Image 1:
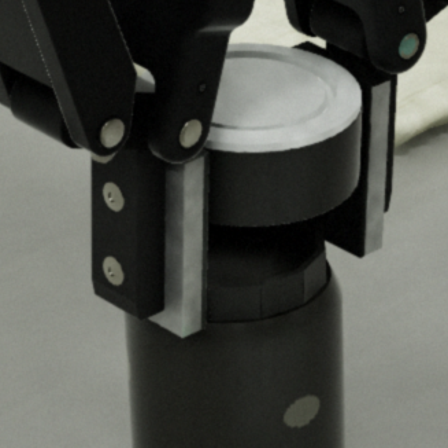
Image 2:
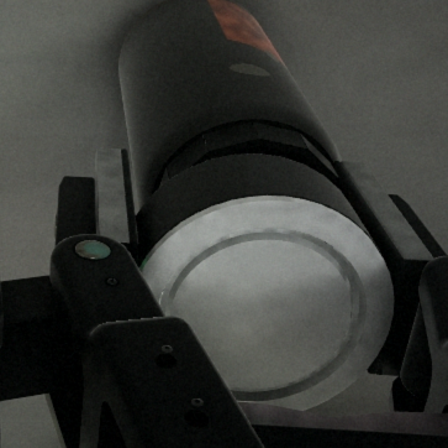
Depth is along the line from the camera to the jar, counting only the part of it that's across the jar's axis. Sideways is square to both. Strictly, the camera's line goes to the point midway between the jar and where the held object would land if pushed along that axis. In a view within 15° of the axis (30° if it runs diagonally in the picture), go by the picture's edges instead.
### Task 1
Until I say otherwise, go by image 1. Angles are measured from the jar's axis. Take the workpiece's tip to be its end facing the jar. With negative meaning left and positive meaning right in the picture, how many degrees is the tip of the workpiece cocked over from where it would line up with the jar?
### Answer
-2.9°

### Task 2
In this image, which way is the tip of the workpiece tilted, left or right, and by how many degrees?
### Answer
Left, 2.9 degrees

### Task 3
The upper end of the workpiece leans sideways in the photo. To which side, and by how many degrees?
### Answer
Right, 2.9°

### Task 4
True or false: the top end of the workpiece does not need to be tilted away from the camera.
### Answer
False

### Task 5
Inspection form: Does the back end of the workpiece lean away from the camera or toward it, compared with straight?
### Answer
The back end leans 1.8° toward the camera.

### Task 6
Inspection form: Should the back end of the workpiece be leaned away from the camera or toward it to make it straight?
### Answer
The back end should be leaned 1.8° away from the camera.

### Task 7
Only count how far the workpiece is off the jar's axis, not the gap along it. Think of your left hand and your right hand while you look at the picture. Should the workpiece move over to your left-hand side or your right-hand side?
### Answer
It should move over to the left-hand side.

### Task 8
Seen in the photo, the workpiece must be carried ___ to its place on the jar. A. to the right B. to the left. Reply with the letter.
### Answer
B

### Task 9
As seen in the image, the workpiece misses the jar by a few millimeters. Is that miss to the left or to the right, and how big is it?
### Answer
To the right, 3.5 mm

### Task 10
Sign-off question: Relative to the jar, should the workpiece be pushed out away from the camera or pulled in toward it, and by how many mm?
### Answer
In toward the camera, 2.8 mm
